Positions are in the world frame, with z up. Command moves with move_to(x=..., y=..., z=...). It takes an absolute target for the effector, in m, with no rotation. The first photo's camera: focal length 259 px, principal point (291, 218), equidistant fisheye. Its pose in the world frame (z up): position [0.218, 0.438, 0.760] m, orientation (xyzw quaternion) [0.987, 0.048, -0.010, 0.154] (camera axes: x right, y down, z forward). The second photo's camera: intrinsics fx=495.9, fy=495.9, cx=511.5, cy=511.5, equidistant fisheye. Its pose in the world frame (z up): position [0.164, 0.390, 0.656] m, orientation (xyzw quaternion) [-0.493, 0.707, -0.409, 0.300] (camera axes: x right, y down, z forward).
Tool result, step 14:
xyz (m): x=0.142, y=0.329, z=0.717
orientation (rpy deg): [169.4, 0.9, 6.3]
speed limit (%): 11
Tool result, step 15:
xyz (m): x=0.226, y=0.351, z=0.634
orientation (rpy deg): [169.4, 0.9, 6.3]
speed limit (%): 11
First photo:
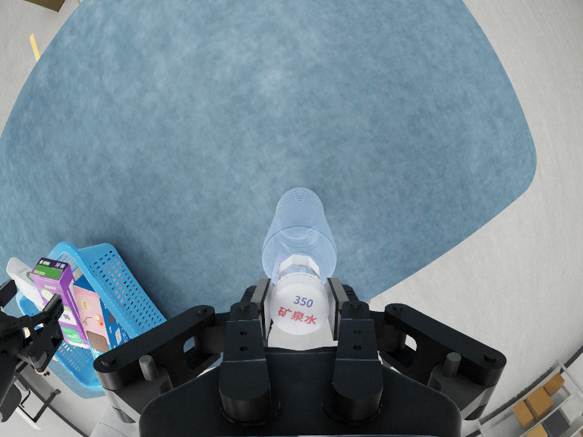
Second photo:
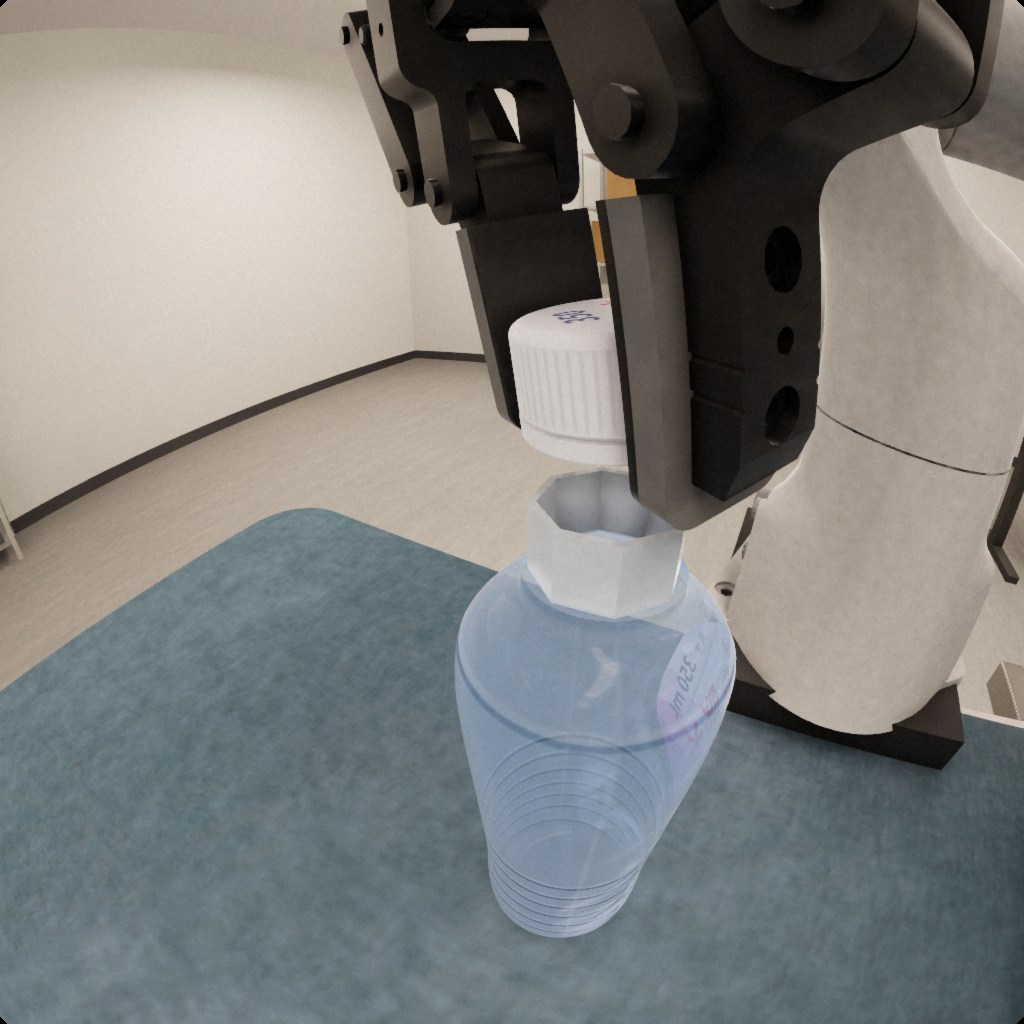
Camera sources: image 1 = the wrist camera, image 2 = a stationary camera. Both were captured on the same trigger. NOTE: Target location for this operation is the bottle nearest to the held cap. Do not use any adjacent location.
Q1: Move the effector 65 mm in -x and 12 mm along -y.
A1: move_to(x=0.161, y=0.339, z=0.634)

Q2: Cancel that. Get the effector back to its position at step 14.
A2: move_to(x=0.142, y=0.329, z=0.717)

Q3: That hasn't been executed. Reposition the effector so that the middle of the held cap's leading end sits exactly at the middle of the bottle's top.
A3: move_to(x=0.225, y=0.353, z=0.620)
